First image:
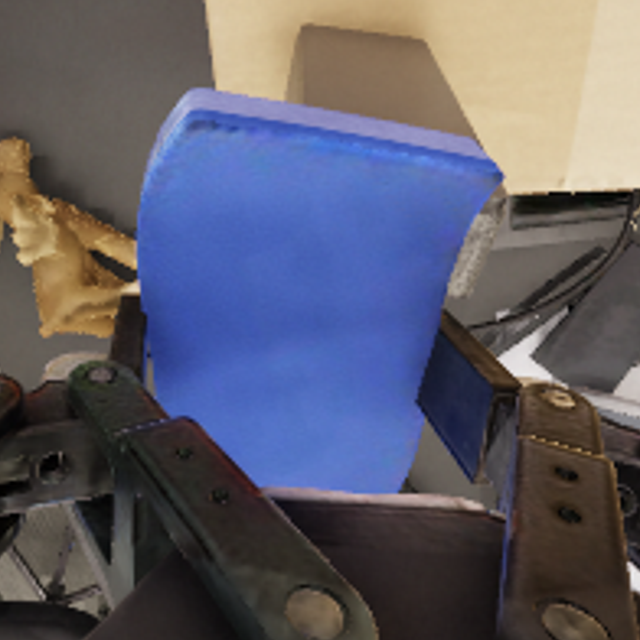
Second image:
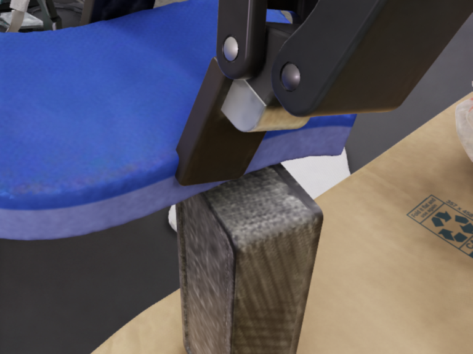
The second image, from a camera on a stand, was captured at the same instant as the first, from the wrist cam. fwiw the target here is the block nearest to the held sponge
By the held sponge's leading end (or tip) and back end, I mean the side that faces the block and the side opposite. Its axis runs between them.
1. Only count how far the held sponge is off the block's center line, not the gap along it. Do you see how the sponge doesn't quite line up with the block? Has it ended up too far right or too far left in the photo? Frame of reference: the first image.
It's ended up too far left.
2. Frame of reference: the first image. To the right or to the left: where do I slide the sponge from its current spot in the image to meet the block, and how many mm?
To the right, 28.5 mm
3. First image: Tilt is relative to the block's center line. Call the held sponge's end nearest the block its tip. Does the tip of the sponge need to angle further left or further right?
Further right
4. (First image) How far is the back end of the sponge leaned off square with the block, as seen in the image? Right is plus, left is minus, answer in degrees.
9°
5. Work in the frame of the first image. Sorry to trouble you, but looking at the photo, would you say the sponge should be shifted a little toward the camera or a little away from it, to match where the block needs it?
toward
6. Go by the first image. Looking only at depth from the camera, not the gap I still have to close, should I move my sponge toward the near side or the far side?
Toward the near side.
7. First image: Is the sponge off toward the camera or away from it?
away
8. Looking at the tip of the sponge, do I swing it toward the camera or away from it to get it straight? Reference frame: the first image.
Toward
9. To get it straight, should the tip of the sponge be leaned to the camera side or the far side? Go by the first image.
Lean it 2° to the camera side.
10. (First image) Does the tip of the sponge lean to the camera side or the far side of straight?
It leans to the far side, by 2°.
